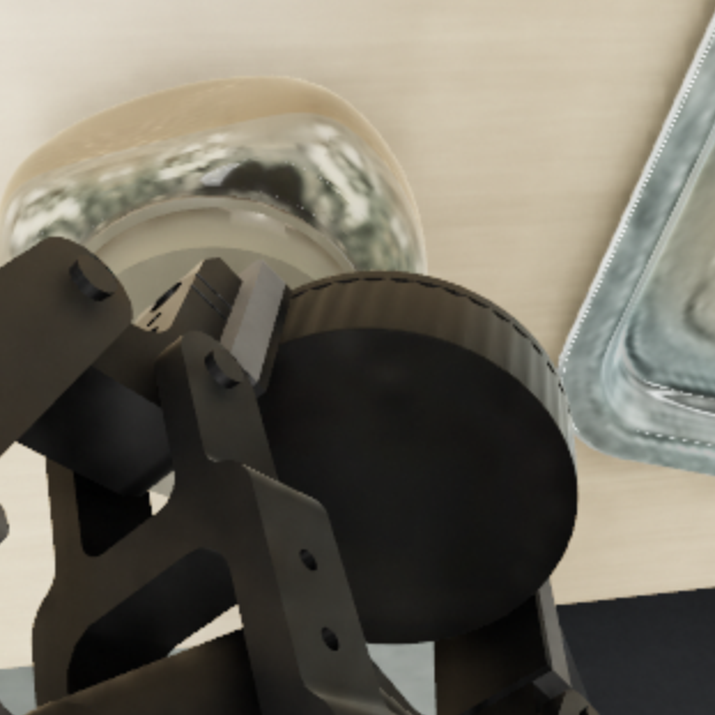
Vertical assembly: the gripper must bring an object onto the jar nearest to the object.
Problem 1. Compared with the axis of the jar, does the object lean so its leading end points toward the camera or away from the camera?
Away
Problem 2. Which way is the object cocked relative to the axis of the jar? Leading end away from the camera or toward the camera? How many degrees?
Away, 2°
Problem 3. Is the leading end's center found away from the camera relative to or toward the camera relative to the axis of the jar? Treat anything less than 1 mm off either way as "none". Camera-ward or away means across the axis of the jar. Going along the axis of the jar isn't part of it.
Away
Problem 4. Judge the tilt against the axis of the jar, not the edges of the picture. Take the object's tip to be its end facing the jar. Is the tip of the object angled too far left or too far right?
Too far right
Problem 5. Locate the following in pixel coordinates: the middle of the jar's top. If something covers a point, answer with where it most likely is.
(218, 386)
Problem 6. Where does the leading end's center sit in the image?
(388, 437)
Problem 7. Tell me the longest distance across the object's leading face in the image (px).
365 px
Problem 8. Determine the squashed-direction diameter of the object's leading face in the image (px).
302 px
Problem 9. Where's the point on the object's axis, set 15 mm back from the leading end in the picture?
(381, 489)
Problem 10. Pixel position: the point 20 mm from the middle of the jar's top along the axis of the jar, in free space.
(218, 448)
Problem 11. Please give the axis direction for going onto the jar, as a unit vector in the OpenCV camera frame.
[-0.16, -0.58, 0.80]
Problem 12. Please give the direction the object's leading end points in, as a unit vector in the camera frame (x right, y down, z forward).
[0.06, -0.57, 0.82]
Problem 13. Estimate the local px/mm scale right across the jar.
5.5
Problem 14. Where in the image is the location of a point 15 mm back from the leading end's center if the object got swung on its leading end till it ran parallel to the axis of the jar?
(401, 490)
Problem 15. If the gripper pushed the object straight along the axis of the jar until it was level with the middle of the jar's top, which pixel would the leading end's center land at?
(375, 382)
